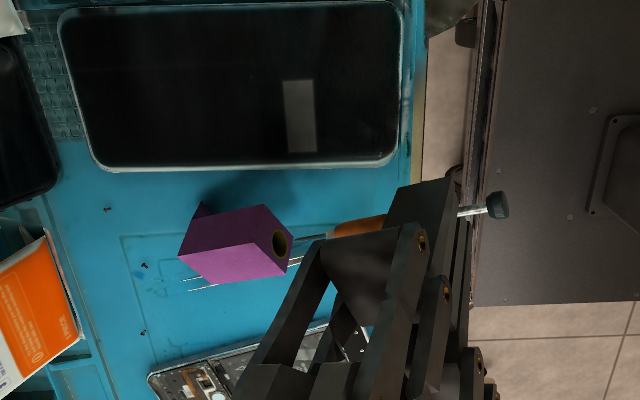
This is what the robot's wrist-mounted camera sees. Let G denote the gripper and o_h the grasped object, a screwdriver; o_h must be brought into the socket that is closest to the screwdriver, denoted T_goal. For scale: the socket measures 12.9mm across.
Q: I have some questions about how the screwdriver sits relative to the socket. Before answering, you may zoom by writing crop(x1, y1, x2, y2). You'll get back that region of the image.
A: crop(250, 180, 350, 280)
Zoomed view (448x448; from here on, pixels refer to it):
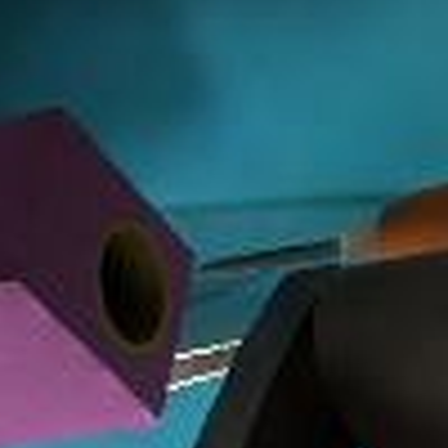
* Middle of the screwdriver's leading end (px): (195, 272)
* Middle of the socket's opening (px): (132, 286)
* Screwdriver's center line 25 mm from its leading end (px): (390, 238)
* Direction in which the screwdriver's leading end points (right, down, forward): [-0.83, 0.19, 0.53]

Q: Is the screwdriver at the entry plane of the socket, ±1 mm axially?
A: No
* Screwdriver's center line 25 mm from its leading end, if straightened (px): (401, 235)
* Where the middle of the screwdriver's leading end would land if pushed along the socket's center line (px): (131, 283)

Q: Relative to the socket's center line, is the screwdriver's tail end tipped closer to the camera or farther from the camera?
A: Closer

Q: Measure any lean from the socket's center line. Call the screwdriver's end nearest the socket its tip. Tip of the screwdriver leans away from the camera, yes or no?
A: Yes

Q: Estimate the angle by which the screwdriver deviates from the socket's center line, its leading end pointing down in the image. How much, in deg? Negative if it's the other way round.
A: 0
